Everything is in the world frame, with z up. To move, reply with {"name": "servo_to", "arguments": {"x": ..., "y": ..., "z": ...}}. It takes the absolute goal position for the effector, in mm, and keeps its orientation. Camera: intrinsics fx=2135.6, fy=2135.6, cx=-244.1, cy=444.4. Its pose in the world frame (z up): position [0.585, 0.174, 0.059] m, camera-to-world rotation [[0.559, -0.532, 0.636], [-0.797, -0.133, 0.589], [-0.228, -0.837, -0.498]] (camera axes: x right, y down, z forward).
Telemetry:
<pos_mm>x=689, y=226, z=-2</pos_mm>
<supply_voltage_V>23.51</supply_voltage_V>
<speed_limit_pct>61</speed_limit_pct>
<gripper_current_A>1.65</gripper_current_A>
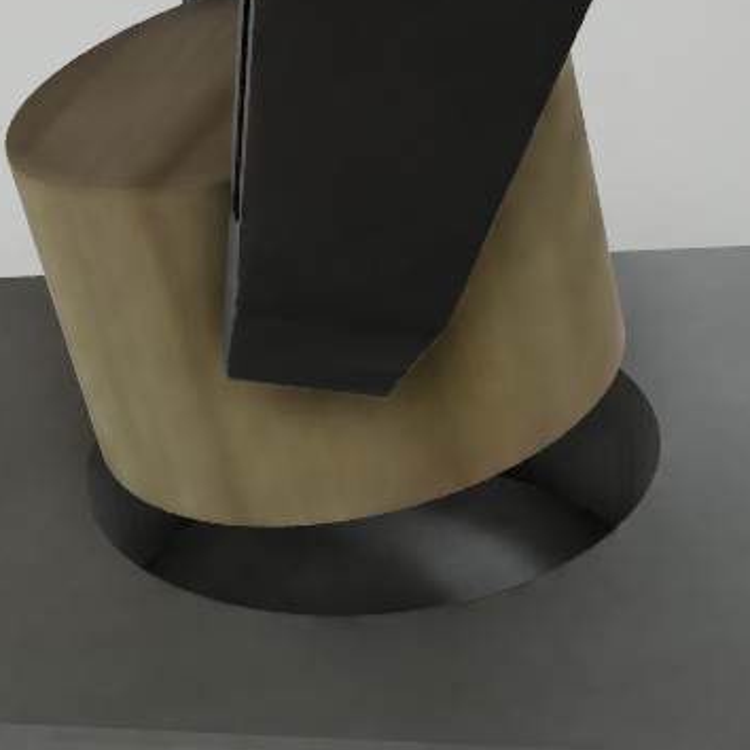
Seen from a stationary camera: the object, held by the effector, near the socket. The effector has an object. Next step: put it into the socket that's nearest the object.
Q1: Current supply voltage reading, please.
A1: 23.51 V
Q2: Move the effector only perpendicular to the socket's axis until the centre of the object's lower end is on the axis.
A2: {"name": "servo_to", "arguments": {"x": 689, "y": 226, "z": -2}}
